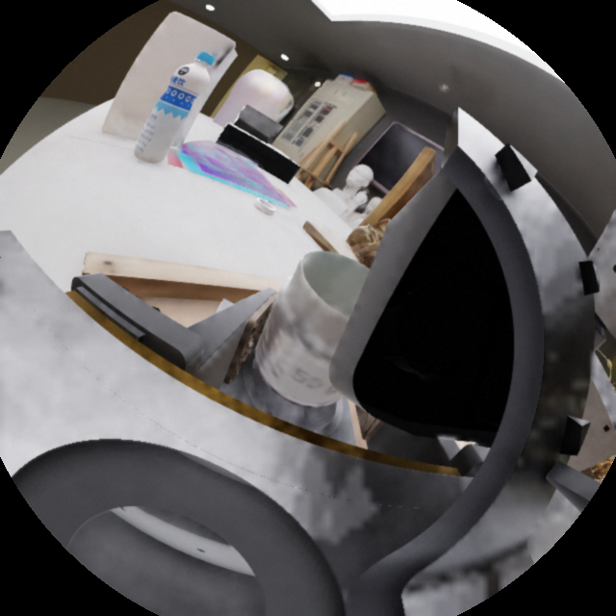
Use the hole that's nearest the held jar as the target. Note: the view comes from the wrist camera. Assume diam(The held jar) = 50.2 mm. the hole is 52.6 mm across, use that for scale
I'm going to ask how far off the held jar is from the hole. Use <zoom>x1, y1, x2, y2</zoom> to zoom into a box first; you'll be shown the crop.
<zoom>220, 280, 440, 500</zoom>
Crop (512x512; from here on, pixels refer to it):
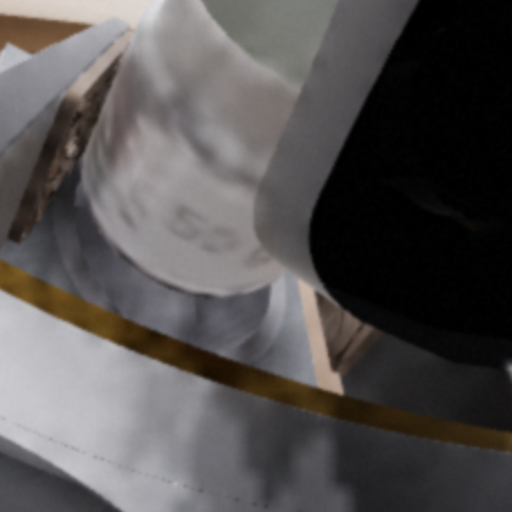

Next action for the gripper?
Tilt the held jar's back end 9° down in the image and 12° away from the camera, pivoting on its leading end. Move the held jar 6 mm down in the image and 2 mm towards the camera. Then slide it straight in.

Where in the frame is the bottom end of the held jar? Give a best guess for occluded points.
(195, 193)

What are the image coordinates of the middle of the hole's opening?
(181, 240)

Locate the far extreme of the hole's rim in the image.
(232, 195)

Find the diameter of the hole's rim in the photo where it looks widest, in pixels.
237 px

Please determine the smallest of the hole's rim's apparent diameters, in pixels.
160 px

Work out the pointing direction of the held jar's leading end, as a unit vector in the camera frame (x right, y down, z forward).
[-0.39, 0.70, 0.59]

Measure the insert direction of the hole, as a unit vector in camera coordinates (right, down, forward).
[-0.60, 0.65, 0.46]

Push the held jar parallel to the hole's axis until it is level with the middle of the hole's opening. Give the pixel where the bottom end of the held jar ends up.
(169, 216)

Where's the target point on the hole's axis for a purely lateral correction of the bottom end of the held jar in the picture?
(209, 217)

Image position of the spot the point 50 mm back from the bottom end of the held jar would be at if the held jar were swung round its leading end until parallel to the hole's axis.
(368, 34)
